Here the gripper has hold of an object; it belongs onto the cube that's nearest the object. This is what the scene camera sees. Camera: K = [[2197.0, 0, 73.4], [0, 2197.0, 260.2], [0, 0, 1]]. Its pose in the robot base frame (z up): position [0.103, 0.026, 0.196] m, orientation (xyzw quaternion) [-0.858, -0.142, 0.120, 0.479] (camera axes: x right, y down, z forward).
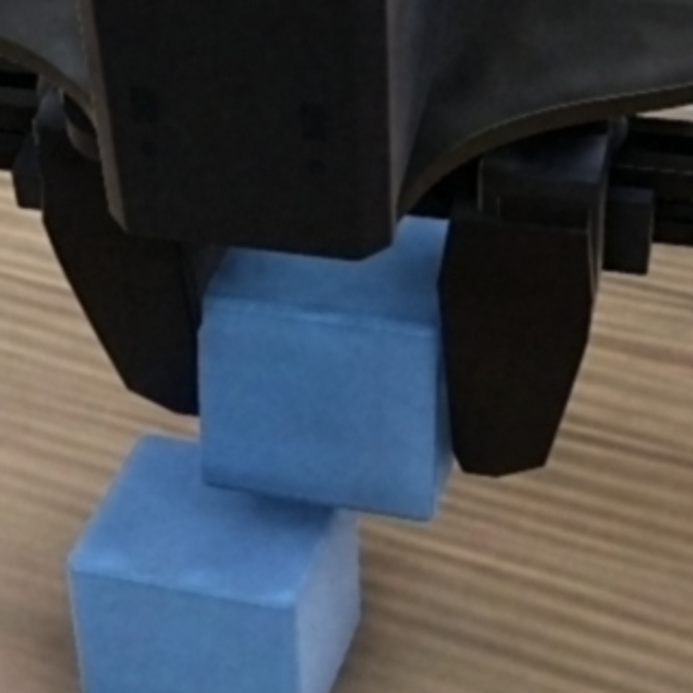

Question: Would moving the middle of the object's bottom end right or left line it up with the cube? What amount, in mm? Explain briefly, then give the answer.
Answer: Lower end at (341, 442), cube at (213, 508)
Gap along the axis ≈ 4.3 mm
Pushed straight on, it lands at (342, 469)
Its miss has a component of 129.8 px right
Scale that way ≈ 7.9 px/mm
Offset = 129.8 / 7.9 = 16.4 mm
Answer: 16.4 mm left

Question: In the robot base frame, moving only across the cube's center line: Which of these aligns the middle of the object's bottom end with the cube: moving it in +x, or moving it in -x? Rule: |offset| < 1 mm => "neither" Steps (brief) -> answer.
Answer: Move right ≈ -16.4 mm, along [0.95, 0.30, 0.00]
Move away from the camera ≈ -7.7 mm, along [-0.30, 0.95, 0.00]
x: -16.4 × 0.95 + -7.7 × -0.3 = -13.3 mm
Answer: -x

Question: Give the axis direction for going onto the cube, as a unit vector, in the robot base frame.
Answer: [0.00, 0.00, -1.00]

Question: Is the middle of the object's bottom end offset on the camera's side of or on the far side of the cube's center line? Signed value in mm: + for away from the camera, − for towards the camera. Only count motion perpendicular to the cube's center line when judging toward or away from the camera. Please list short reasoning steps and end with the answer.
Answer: Lower end at (341, 442), cube at (213, 508)
Gap along the axis ≈ 4.3 mm
Pushed straight on, it lands at (342, 469)
Its miss has a component of 36.7 px away from the camera
Scale that way ≈ 4.76 px/mm
Offset = 36.7 / 4.76 = 7.7 mm
Answer: 7.7

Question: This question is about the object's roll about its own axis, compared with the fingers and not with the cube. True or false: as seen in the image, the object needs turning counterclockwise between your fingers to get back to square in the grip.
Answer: True

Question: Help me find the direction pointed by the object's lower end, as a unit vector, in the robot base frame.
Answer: [-0.01, -0.04, -1.00]

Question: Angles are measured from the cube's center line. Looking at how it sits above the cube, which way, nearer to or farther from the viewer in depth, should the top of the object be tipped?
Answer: Toward the viewer
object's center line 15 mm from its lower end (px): (342, 341)
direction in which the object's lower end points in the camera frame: [0.05, 0.87, 0.48]
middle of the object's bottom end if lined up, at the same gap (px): (211, 481)
